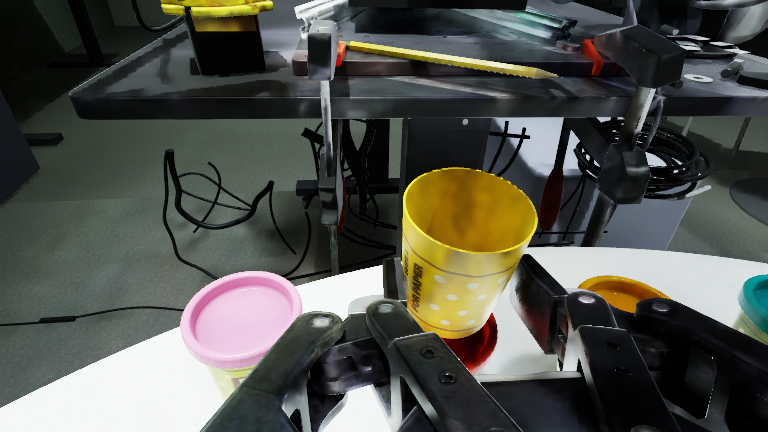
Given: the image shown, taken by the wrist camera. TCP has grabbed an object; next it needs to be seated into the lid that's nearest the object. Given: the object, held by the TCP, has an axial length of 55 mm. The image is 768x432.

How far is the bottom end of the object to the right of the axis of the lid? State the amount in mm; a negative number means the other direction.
2.1
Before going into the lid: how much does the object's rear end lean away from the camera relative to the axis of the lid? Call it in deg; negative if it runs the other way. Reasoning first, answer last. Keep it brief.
Bottom at x=445, y=302
50 mm back along its center line: x=467, y=216
If it were straight, that would be at x=460, y=207
The difference has a component of 7.7 px nearer to the camera
At about 1.52 px/mm, that's 7.7 / 1.52 = 5.1 mm
Its rear end leans asin(5.1 / 50) = 6° that way, so its bottom points further from the camera
Answer: -6
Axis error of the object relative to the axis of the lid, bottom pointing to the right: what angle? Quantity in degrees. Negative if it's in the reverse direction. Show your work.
Bottom at x=445, y=302
50 mm back along its center line: x=467, y=216
If it were straight, that would be at x=460, y=207
The difference has a component of 8.3 px to the right
At about 2.82 px/mm, that's 8.3 / 2.82 = 2.9 mm
Its rear end leans asin(2.9 / 50) = 3° that way, so its bottom points to the left
Answer: -3
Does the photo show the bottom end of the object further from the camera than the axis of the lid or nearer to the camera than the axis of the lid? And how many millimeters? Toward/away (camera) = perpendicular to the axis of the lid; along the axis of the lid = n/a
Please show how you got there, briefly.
Bottom at x=445, y=302, lid at x=437, y=320
Gap along the axis ≈ 4.5 mm
Pushed straight in, it lands at x=444, y=310
Its miss has a component of 11.4 px further from the camera
Scale that way ≈ 1.73 px/mm
Offset = 11.4 / 1.73 = 6.6 mm
Answer: Further, 6.6 mm
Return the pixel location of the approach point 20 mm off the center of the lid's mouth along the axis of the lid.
x=442, y=286
